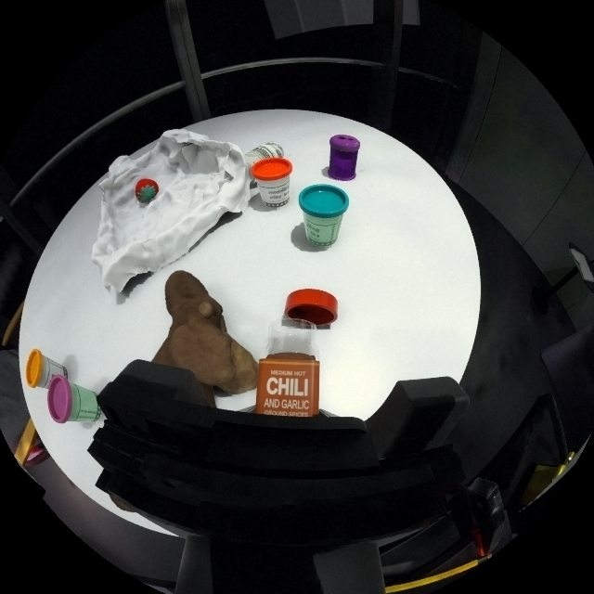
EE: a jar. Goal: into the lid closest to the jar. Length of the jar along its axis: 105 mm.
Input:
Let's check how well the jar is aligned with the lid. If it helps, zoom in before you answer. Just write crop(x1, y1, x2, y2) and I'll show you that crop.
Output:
crop(180, 220, 380, 420)
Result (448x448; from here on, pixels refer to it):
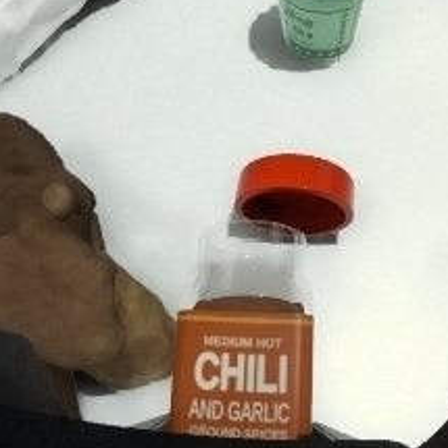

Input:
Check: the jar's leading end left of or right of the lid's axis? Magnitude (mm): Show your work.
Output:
Leading end at (252,238), lid at (293,214)
Gap along the axis ≈ 11.5 mm
Pushed straight in, it lands at (256,209)
Its miss has a component of 37.4 px left
Scale that way ≈ 2.74 px/mm
Offset = 37.4 / 2.74 = 13.6 mm
=> 13.6 mm left

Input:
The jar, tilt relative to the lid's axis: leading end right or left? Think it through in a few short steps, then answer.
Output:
Leading end at (252,238)
50 mm back along its center line: (245,379)
If it were straight, that would be at (233,378)
The difference has a component of 12.2 px right
At about 3.05 px/mm, that's 12.2 / 3.05 = 4.0 mm
Its tail end leans asin(4.0 / 50) = 5° that way, so its leading end points left
=> left

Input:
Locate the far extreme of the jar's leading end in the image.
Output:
(252,254)

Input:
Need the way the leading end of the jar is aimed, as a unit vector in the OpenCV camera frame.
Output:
[0.04, -0.89, 0.46]

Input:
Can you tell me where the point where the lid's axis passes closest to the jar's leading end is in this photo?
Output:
(290,243)

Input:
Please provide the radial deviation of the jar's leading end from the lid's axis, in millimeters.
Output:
13.7
